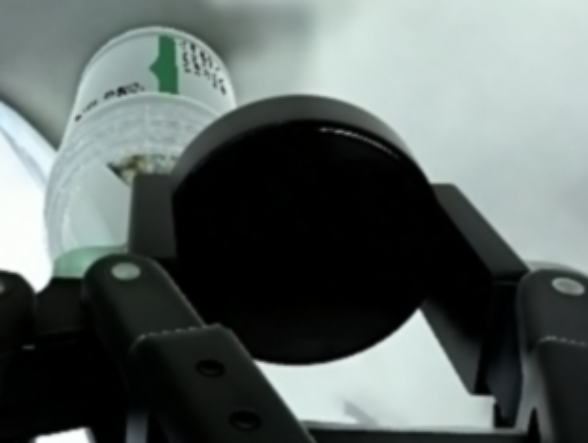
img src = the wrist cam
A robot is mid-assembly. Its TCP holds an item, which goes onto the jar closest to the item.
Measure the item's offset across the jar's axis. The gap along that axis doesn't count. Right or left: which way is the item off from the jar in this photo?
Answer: It's off to the right.

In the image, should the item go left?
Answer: Yes

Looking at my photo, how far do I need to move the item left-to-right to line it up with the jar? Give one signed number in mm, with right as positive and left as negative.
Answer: -27.5 mm

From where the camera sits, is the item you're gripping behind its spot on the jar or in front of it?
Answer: In front

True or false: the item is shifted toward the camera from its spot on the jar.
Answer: True

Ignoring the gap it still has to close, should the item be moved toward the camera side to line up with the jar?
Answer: No

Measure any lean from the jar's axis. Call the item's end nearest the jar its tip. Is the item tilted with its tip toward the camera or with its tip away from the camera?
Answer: It's tilted 4.0° with its tip toward the camera.

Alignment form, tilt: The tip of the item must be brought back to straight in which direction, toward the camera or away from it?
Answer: The tip must be brought back 4.0° away from the camera.

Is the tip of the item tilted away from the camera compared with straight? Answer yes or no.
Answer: no
